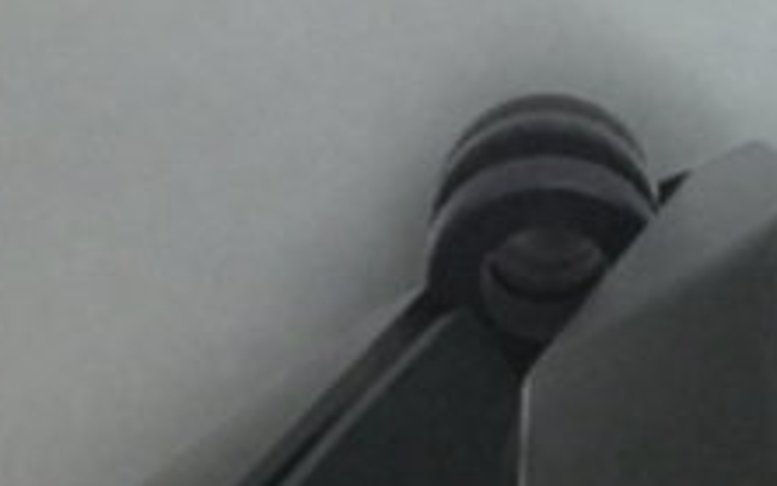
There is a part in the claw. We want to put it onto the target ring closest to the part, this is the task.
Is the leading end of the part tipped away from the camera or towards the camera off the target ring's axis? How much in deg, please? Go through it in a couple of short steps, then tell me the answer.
If it were straight, the part would be seen about 22° from end-on
It's seen about 35° from end-on
Its tail end leans 35 - 22 = 13° away from the camera, so its leading end points towards the camera
=> towards, 13°
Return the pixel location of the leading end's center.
x=546, y=251
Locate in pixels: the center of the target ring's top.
x=545, y=235
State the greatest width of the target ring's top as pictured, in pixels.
231 px
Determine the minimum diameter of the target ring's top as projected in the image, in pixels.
217 px
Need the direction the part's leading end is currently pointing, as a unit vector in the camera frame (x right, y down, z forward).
[-0.04, -0.43, 0.90]
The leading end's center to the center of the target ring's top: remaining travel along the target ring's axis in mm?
1.7 mm
